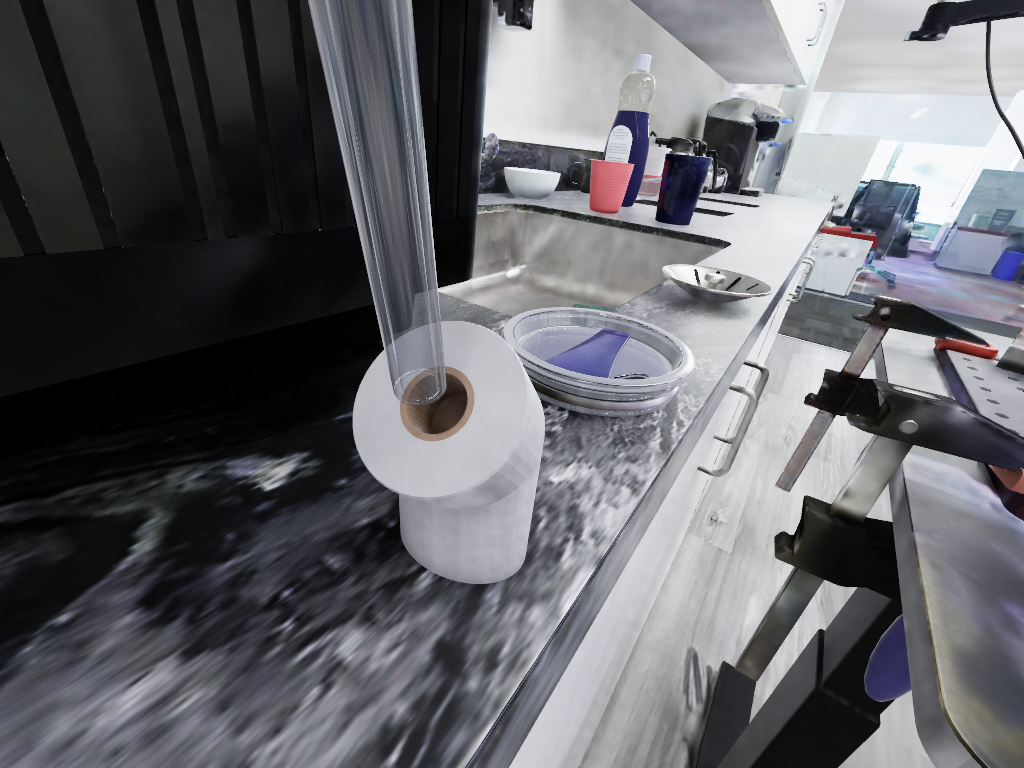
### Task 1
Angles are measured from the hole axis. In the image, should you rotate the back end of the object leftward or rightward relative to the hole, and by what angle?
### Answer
Leftward, 14°
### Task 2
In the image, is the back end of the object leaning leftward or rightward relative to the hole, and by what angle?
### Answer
Rightward, 14°
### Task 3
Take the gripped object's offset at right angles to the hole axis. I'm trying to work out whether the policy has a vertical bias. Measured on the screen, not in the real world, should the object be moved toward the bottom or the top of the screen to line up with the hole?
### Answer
Bottom
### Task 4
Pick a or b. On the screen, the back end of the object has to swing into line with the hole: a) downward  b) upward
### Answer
a
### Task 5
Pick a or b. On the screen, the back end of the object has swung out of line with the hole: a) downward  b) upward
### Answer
b
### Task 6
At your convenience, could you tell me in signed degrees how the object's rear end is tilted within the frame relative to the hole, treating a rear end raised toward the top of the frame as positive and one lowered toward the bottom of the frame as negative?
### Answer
+23°
